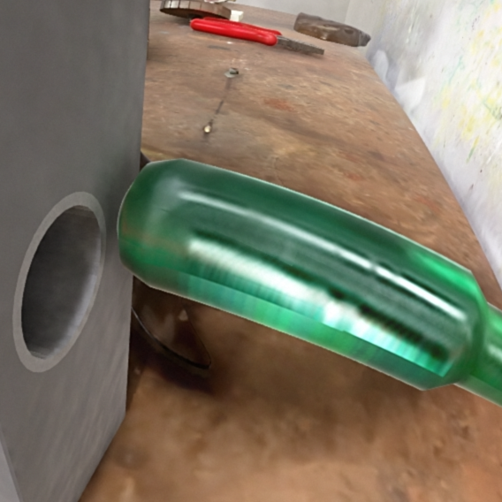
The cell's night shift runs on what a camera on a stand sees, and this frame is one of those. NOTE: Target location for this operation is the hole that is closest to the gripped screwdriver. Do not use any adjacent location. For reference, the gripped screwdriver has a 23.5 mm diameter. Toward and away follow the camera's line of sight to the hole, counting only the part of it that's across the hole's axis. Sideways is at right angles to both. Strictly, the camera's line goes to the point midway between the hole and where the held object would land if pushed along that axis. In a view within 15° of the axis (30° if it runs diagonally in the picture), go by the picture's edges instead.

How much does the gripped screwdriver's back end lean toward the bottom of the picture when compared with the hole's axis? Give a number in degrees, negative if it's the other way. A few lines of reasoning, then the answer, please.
Leading end at (126, 211)
50 mm back along its center line: (407, 309)
If it were straight, that would be at (408, 309)
The difference has a component of 0.5 px toward the bottom of the picture
At about 5.76 px/mm, that's 0.5 / 5.76 = 0.1 mm
Its back end leans asin(0.1 / 50) = 0° that way
=> 0
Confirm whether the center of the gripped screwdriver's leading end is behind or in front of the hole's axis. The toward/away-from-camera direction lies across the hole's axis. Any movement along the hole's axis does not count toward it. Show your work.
Leading end at (126, 211), hole at (65, 283)
Gap along the axis ≈ 3.1 mm
Pushed straight in, it lands at (109, 207)
Its miss has a component of 23.5 px away from the viewer
Scale that way ≈ 2.33 px/mm
Offset = 23.5 / 2.33 = 10.1 mm
=> Behind
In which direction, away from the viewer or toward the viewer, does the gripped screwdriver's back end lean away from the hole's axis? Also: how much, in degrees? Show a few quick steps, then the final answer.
If it were straight, the gripped screwdriver would be seen about 70° from end-on
It's seen about 72° from end-on
Its back end leans 72 - 70 = 2° away from the viewer, so its leading end points toward the viewer
=> 2 degrees away
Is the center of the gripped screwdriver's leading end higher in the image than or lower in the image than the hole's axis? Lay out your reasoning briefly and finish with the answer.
Leading end at (126, 211), hole at (65, 283)
Gap along the axis ≈ 3.1 mm
Pushed straight in, it lands at (109, 207)
Its miss has a component of 83.6 px toward the top of the picture
Scale that way ≈ 5.78 px/mm
Offset = 83.6 / 5.78 = 14.5 mm
=> Higher
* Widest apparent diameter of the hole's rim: 160 px
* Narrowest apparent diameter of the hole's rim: 68 px
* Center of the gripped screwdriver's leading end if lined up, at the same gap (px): (82, 287)
